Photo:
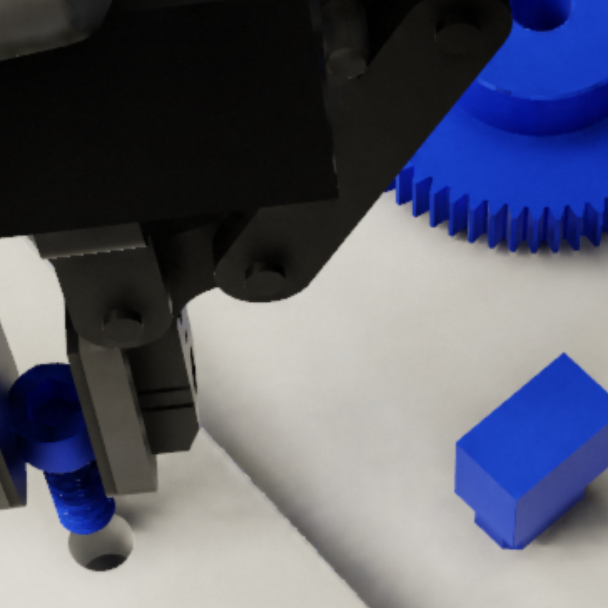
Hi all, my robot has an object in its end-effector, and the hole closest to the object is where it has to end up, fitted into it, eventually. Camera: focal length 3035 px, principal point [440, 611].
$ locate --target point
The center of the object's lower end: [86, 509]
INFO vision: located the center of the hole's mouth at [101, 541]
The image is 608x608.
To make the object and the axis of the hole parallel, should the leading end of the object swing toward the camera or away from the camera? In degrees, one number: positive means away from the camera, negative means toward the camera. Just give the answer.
5
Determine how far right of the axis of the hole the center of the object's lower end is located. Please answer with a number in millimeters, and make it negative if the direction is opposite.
-1.0
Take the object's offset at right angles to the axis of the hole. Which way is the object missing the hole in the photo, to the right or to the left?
It's missing it to the left.
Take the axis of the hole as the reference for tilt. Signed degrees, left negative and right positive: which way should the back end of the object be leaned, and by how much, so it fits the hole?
+3°
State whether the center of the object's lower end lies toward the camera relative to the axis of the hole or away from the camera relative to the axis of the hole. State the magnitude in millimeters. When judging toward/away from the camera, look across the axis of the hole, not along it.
away, 3.8 mm
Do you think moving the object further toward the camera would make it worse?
No
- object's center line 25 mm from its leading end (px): [56, 415]
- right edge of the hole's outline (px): [132, 534]
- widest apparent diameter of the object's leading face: 59 px
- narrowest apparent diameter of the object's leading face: 49 px
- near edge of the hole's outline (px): [107, 569]
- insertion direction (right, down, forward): [-0.01, 0.40, 0.91]
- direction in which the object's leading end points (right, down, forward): [0.06, 0.47, 0.88]
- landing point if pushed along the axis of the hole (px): [89, 519]
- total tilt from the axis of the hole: 6°
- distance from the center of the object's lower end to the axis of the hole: 3.9 mm
